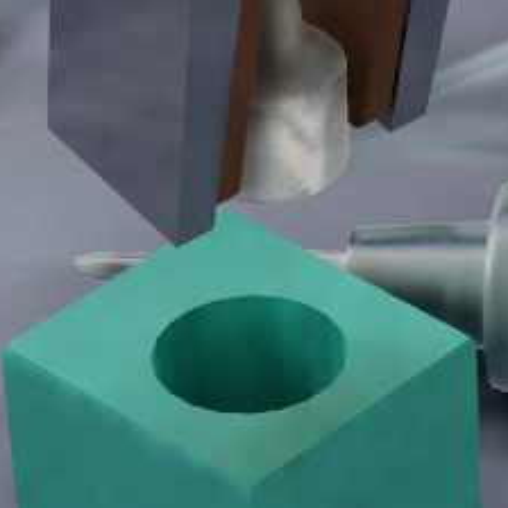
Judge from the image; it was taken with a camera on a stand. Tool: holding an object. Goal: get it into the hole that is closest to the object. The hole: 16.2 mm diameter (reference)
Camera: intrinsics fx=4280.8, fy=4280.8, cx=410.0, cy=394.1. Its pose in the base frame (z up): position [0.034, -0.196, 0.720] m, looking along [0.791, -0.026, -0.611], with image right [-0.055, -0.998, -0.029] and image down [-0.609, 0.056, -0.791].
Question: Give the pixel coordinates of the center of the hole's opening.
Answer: [249, 353]

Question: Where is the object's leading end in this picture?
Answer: [266, 156]

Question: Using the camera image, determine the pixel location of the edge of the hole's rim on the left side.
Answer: [150, 359]

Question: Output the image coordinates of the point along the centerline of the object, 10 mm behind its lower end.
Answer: [262, 50]

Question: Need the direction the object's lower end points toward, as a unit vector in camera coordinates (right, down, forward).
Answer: [0.01, 0.80, 0.61]

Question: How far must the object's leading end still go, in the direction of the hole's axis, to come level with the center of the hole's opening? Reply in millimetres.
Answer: 22.2 mm

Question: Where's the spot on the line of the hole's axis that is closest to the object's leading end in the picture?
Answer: [235, 131]

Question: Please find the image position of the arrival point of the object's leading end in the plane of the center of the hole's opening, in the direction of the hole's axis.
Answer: [279, 379]

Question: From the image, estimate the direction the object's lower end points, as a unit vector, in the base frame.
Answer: [-0.01, 0.02, -1.00]

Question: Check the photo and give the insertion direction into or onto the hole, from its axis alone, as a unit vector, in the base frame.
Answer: [0.00, 0.00, -1.00]

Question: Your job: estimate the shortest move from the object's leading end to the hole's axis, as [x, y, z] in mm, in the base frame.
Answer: [3.8, 2.4, 0.0]

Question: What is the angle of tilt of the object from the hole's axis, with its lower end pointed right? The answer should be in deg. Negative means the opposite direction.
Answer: -1

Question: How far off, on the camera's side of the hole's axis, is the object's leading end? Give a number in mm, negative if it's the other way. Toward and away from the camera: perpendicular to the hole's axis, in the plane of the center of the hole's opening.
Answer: 3.8

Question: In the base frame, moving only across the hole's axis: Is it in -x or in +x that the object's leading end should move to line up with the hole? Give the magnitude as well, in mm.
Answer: 3.8 mm +x
